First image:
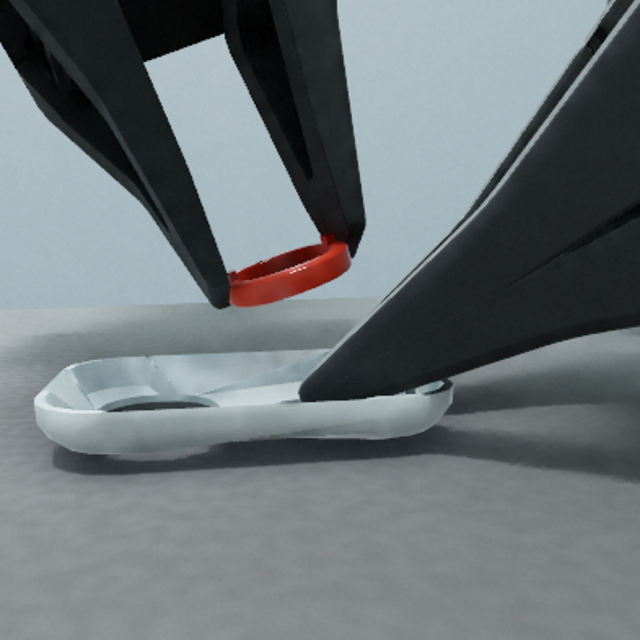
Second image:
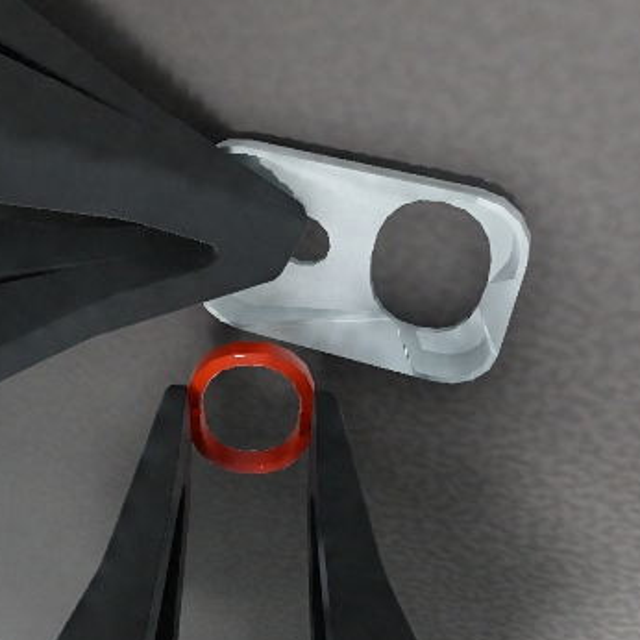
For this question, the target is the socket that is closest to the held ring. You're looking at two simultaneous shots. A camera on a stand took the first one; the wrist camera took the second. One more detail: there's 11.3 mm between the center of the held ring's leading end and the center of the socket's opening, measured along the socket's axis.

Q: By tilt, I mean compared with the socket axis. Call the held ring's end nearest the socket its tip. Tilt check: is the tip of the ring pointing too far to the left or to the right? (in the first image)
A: right

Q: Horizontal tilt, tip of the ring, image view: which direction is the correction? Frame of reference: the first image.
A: Left

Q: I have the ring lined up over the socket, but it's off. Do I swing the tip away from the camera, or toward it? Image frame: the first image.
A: Toward the camera.

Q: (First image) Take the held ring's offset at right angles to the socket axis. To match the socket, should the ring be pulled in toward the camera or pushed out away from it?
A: Pulled in

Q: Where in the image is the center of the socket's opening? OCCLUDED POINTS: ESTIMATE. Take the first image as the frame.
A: (242, 376)

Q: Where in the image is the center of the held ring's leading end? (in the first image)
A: (288, 283)

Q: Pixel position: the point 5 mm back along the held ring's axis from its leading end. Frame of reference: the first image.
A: (279, 256)

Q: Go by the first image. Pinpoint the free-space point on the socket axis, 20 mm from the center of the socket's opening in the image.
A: (238, 229)

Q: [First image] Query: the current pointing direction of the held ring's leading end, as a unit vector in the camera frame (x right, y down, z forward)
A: [0.33, 0.88, 0.34]

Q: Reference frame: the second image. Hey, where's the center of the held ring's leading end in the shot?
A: (251, 403)

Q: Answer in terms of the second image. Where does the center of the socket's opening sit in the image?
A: (344, 269)

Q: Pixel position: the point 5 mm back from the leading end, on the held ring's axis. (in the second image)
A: (250, 423)

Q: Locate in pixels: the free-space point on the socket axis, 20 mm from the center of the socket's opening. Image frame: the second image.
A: (306, 347)

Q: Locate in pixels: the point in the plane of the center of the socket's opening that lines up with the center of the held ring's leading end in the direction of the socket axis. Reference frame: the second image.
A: (272, 361)

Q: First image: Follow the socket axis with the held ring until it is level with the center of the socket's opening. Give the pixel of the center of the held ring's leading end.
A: (288, 347)
